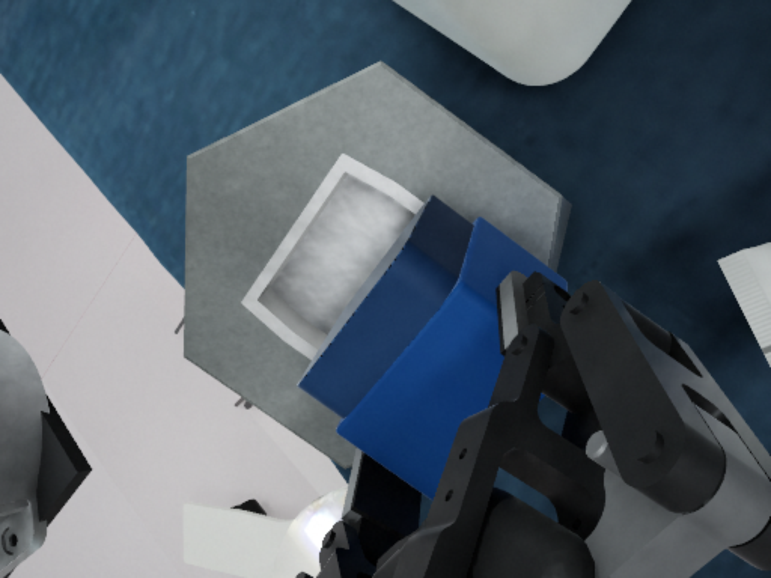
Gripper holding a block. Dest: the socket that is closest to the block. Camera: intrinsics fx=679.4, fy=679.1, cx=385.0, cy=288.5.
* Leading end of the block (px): (448, 297)
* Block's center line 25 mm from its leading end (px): (439, 327)
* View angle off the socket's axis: 16°
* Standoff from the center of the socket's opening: 12 mm
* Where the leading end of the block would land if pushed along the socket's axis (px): (449, 289)
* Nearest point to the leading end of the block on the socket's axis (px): (356, 289)
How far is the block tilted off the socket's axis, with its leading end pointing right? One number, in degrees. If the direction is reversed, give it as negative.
3
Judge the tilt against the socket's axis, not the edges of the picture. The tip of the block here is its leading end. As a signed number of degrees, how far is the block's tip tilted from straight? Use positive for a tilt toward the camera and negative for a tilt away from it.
+10°
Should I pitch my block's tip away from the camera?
Yes.
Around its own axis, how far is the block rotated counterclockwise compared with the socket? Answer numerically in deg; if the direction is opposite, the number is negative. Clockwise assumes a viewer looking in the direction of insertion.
0
